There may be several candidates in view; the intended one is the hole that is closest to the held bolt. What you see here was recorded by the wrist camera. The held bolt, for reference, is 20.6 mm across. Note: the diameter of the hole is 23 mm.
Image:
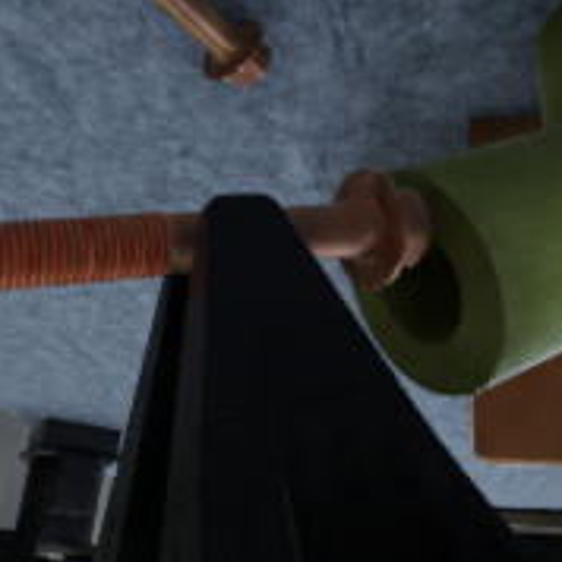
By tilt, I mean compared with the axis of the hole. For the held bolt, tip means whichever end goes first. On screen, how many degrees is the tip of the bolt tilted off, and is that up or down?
10.5°, down

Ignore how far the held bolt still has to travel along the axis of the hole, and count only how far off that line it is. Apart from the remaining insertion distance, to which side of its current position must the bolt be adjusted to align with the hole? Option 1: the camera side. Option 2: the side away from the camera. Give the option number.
2

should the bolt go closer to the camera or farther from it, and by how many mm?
farther from the camera, 8.4 mm
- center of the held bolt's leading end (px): (406, 225)
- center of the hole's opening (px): (417, 284)
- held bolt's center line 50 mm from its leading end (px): (133, 246)
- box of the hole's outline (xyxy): [377, 224, 462, 345]
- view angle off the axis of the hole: 52.7°
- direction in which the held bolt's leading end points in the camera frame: [0.86, -0.03, 0.52]
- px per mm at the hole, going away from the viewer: 3.3
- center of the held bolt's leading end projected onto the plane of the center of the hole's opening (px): (423, 220)
